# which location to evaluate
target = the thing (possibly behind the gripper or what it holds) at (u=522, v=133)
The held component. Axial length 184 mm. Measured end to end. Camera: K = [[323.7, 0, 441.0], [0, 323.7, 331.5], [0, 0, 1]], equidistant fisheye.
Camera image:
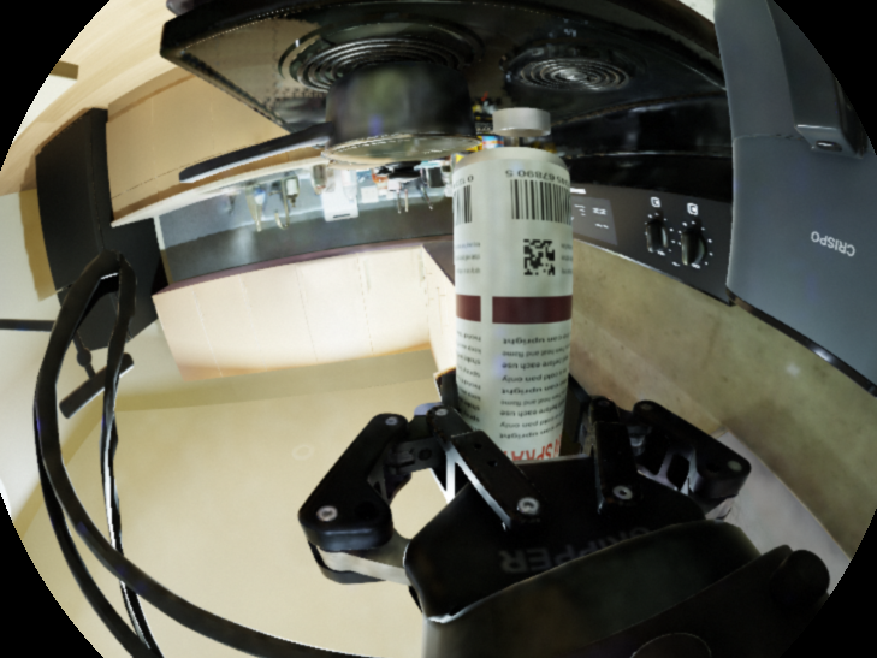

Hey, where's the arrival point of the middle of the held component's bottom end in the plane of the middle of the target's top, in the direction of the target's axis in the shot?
(508, 133)
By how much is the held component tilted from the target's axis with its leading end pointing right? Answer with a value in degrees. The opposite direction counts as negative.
-1
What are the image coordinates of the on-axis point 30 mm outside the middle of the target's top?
(524, 196)
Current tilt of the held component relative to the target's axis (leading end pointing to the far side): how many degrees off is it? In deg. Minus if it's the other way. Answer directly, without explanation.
15
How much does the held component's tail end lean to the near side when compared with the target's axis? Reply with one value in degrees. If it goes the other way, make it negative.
15
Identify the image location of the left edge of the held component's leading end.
(456, 168)
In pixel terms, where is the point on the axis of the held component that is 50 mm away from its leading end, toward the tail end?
(513, 272)
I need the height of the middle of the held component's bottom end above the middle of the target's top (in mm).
15.2 mm
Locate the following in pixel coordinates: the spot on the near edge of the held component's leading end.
(507, 145)
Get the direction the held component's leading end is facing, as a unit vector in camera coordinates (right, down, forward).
[-0.02, -0.98, -0.19]
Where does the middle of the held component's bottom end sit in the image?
(510, 165)
